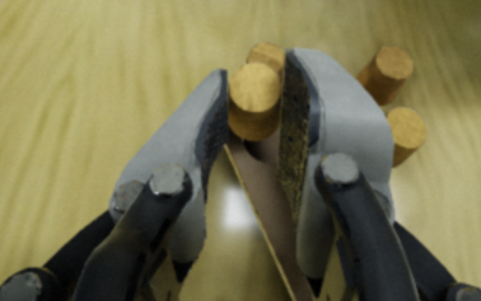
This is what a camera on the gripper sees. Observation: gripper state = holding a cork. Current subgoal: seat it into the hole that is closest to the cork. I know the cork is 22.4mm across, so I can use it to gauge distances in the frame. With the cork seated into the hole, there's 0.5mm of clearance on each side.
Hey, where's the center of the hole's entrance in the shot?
[269, 133]
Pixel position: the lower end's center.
[254, 112]
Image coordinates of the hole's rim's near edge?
[267, 163]
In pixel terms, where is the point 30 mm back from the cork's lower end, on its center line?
[255, 86]
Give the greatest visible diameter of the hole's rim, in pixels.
57 px
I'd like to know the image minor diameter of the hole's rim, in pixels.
55 px
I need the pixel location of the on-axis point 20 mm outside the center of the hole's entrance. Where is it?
[271, 119]
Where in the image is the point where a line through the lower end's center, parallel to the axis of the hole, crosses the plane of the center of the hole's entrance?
[254, 121]
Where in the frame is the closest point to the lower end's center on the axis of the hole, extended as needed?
[270, 126]
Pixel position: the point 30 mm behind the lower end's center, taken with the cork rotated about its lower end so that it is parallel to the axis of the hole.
[254, 84]
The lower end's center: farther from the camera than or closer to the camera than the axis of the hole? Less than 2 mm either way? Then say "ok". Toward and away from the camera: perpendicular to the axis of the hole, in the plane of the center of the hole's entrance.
Farther
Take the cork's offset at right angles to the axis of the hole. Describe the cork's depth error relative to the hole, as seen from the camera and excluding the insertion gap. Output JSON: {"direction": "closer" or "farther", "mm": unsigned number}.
{"direction": "farther", "mm": 4.7}
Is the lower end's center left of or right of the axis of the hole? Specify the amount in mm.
Left, 6.9 mm
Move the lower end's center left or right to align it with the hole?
Right
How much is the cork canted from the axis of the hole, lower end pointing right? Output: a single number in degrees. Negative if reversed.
-1
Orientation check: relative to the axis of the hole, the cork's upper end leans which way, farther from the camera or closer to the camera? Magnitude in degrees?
Closer, 1°
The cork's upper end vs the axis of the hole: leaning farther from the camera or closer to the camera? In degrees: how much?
Closer, 1°
